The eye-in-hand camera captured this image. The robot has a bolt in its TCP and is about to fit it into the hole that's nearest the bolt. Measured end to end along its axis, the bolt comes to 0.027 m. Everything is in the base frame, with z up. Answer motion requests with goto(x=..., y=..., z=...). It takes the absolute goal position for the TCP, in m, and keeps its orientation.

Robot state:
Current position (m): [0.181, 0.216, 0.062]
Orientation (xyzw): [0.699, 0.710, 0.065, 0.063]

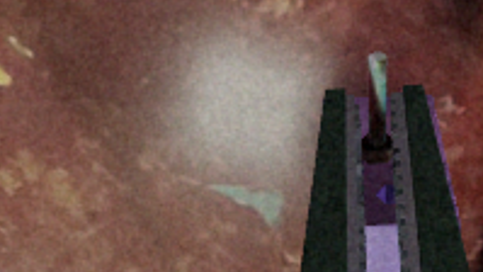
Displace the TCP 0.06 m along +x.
goto(x=0.241, y=0.216, z=0.062)
